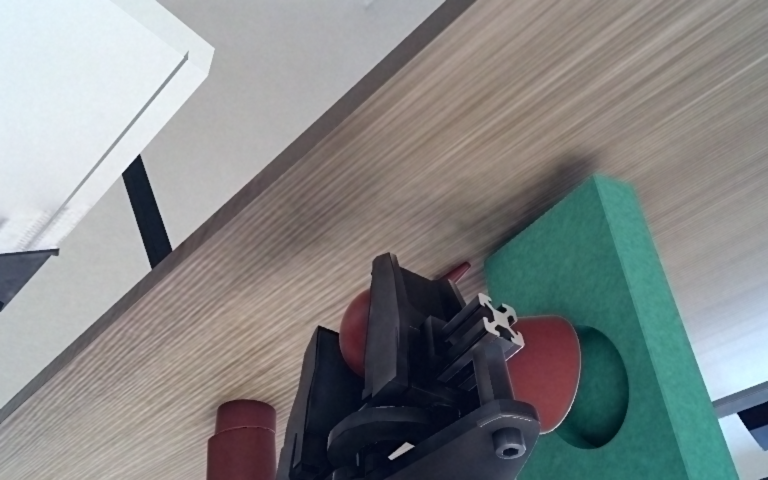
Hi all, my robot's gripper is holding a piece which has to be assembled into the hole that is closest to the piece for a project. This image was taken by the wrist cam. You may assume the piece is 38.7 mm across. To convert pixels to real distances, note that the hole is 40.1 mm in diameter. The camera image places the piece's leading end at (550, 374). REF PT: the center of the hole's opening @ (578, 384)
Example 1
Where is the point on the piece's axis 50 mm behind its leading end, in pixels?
(406, 334)
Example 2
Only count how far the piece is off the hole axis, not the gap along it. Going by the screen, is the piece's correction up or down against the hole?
The correction is down on the screen.
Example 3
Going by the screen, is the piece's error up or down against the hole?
The error is up on the screen.
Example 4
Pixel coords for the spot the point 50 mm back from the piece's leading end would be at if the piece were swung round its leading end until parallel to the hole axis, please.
(415, 360)
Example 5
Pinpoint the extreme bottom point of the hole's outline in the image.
(579, 448)
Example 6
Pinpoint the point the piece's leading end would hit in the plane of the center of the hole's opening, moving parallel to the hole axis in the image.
(579, 377)
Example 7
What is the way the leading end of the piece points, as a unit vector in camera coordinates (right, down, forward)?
[0.95, 0.28, 0.09]
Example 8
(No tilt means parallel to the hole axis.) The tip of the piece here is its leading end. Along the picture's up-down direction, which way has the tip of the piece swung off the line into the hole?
Downward
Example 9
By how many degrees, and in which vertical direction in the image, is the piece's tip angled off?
9° down
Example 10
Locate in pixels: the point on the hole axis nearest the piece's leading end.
(550, 382)
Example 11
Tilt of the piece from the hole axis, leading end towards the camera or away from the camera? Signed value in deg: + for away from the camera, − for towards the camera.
-13
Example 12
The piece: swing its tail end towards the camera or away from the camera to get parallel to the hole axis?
towards
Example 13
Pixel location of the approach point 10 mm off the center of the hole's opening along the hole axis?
(555, 382)
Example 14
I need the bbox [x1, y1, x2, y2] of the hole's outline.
[538, 325, 628, 449]
